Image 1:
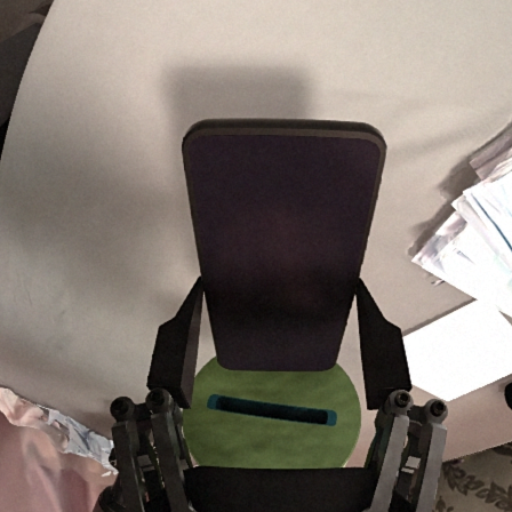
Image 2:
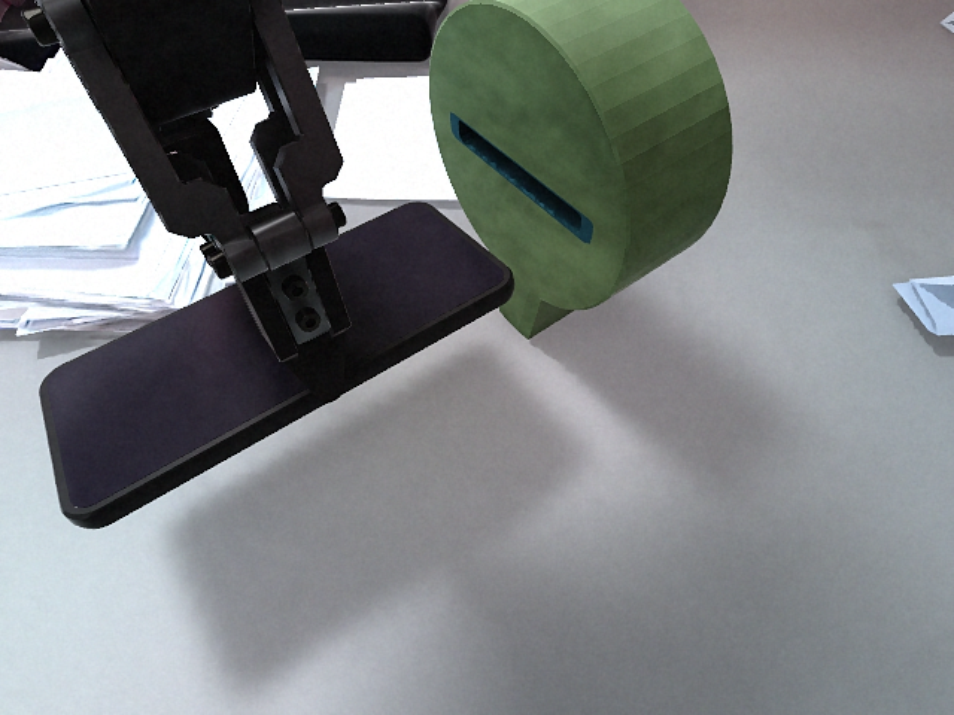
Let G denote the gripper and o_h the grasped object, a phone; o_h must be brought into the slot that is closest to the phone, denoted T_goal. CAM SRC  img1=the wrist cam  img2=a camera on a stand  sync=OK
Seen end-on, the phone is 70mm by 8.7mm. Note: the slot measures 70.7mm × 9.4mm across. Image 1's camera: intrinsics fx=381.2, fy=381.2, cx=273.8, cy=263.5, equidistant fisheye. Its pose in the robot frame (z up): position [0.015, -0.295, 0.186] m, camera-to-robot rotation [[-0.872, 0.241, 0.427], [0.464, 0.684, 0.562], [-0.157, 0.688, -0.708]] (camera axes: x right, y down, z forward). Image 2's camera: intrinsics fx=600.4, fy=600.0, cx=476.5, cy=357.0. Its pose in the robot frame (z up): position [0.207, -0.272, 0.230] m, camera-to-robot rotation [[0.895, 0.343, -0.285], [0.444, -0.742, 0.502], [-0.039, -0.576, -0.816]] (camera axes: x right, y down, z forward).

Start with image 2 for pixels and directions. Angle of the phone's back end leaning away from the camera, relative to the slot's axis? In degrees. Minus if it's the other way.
1
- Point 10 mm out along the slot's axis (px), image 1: [270, 404]
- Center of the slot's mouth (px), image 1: [271, 410]
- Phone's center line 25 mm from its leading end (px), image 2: [413, 269]
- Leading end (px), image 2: [469, 240]
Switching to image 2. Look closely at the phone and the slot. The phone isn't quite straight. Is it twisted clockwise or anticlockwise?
anticlockwise
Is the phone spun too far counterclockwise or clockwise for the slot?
Counterclockwise
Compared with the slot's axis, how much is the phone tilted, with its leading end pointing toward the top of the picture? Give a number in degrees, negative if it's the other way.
-1
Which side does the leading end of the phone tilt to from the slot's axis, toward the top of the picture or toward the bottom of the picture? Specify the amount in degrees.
1° down
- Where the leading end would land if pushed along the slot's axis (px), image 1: [277, 383]
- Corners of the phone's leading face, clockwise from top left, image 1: [226, 359], [327, 361], [327, 372], [225, 370]
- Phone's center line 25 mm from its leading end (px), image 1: [277, 344]
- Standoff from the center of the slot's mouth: 21.3 mm
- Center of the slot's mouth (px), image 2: [514, 174]
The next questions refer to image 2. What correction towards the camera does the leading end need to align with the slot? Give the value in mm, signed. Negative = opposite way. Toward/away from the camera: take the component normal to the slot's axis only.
15.2
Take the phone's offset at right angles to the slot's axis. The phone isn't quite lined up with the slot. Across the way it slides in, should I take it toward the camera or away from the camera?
toward
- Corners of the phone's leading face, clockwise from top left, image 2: [426, 198], [517, 271], [518, 288], [430, 215]
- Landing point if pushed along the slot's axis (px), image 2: [513, 216]
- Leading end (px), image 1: [276, 366]
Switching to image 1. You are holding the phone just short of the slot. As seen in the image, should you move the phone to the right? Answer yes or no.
No
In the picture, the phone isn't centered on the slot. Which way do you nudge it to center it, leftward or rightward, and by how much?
Leftward, 4.2 mm
